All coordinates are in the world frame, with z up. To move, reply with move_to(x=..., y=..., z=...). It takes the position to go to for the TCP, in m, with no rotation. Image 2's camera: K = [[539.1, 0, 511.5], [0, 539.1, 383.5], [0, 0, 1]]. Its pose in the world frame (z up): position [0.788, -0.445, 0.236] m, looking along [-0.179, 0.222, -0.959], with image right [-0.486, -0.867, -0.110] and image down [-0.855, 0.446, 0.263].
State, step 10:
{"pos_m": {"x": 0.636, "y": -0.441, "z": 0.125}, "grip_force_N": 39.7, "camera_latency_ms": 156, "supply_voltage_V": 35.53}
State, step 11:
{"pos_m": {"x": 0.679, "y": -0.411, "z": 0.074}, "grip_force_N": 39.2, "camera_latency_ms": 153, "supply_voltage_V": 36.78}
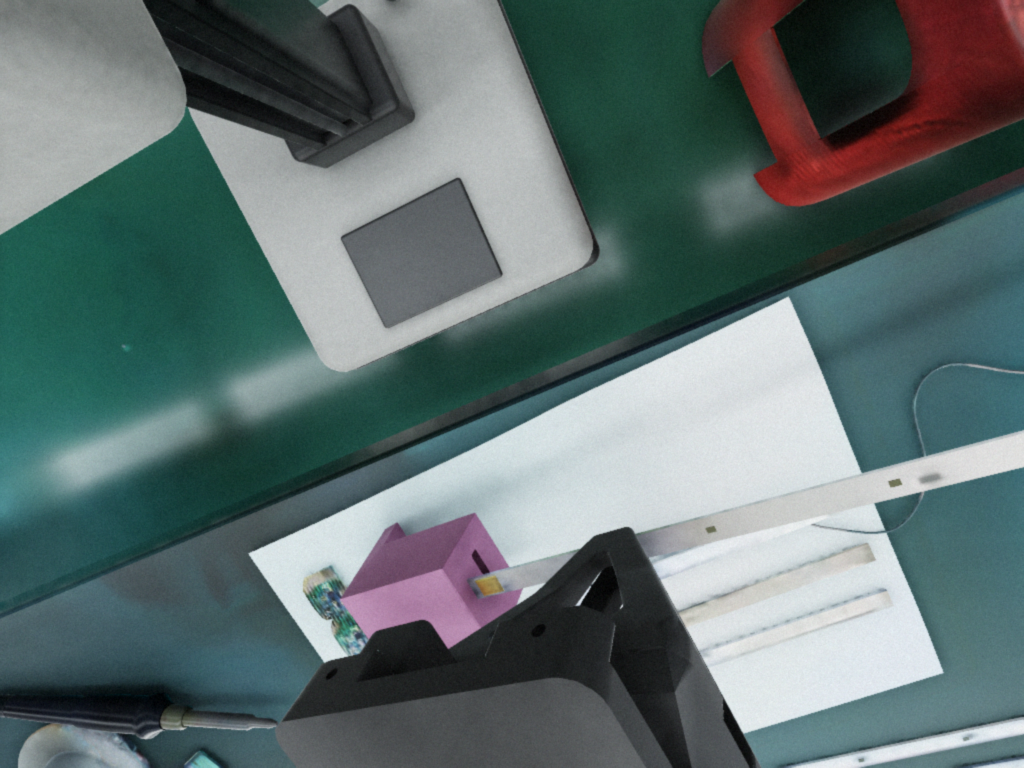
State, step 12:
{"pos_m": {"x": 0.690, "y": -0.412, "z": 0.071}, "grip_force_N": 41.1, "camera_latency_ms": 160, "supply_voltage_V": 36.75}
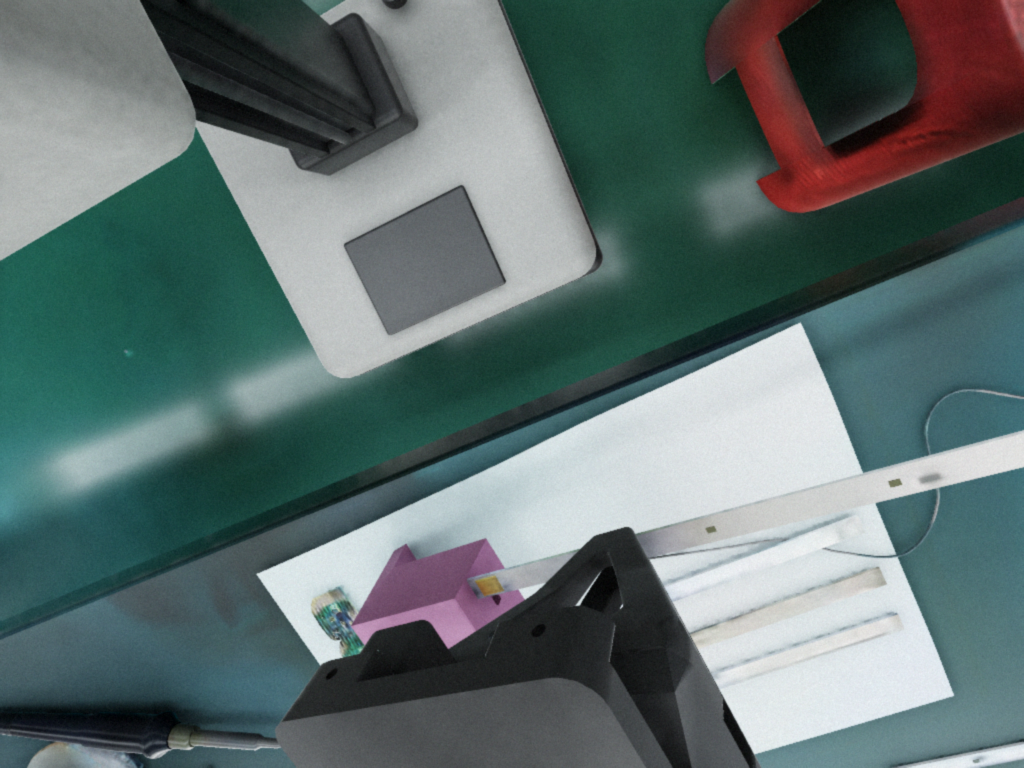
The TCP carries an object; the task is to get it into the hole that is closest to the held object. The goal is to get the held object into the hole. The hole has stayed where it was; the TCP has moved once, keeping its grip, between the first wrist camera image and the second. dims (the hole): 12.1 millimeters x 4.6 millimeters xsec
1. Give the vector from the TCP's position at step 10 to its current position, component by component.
{"x": 0.054, "y": 0.029, "z": -0.054}
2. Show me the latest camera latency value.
160 ms
